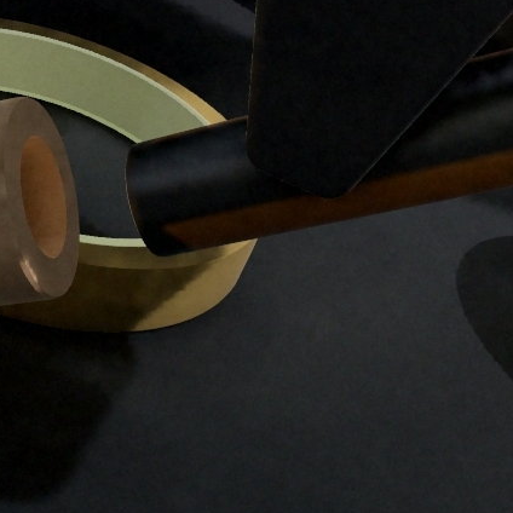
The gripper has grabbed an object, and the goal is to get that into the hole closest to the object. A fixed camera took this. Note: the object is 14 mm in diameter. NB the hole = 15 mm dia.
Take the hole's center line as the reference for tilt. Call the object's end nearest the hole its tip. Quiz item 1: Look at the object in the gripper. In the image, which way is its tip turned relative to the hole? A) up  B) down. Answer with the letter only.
B
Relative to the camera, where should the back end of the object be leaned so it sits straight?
Away from the camera
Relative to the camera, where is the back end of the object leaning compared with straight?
Toward the camera
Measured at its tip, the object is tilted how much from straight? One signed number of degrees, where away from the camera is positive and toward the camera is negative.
+4°
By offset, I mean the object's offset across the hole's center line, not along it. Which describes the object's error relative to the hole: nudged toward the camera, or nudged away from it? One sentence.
It's nudged away from the camera.
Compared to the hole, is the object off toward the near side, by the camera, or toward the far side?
Toward the far side, 3.4 mm.
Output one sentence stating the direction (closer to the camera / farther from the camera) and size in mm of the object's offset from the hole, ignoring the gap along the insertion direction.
The object is 3.4 mm farther from the camera.
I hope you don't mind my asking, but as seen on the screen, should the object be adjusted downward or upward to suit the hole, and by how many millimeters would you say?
Upward, 2.5 mm
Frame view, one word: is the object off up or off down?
down
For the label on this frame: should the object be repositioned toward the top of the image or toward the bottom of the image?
Top
